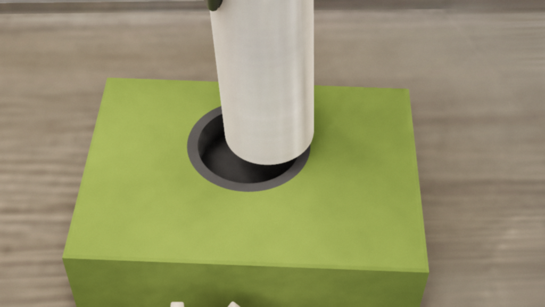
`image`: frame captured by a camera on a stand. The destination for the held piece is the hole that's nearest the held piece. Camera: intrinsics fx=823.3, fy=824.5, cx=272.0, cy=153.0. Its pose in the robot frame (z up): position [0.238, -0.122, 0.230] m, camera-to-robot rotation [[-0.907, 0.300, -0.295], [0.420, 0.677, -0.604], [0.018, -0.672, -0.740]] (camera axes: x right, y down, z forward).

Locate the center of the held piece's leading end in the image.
[269, 131]

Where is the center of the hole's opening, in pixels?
[248, 144]

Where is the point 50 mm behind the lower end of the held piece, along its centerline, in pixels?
[261, 10]

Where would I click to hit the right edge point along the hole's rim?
[299, 144]

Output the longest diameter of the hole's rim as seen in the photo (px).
102 px

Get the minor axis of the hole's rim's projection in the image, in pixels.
75 px

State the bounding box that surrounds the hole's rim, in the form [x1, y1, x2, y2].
[197, 108, 299, 183]

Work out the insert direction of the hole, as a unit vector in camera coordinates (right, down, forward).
[-0.02, 0.67, 0.74]

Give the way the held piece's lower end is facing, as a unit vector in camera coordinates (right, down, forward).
[0.04, 0.66, 0.75]

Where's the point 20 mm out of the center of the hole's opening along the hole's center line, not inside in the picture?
[248, 100]

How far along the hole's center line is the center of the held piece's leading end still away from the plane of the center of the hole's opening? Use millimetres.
4.4 mm

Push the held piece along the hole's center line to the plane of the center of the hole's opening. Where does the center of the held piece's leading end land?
[269, 140]

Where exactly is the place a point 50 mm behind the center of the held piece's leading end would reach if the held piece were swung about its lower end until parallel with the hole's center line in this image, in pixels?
[272, 8]

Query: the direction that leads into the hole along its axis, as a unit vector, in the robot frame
[0.00, 0.00, -1.00]

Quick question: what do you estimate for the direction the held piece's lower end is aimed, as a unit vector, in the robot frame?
[-0.06, 0.01, -1.00]

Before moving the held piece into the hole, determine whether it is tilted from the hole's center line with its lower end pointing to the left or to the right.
right

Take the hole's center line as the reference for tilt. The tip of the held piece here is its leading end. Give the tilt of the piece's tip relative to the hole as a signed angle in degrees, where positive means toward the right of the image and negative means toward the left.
+3°

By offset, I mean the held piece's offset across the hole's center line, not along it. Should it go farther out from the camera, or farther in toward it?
Farther in toward the camera, 1.7 mm.

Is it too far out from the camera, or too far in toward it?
Too far out from the camera, 1.7 mm.

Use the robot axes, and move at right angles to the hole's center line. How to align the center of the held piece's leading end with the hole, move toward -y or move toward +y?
-y

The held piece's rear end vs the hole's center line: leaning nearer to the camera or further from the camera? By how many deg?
nearer, 1°

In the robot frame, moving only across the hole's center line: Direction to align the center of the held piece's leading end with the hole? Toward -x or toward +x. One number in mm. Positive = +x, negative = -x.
6.8

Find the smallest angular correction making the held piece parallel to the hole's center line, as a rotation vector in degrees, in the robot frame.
[-1, -3, 0]
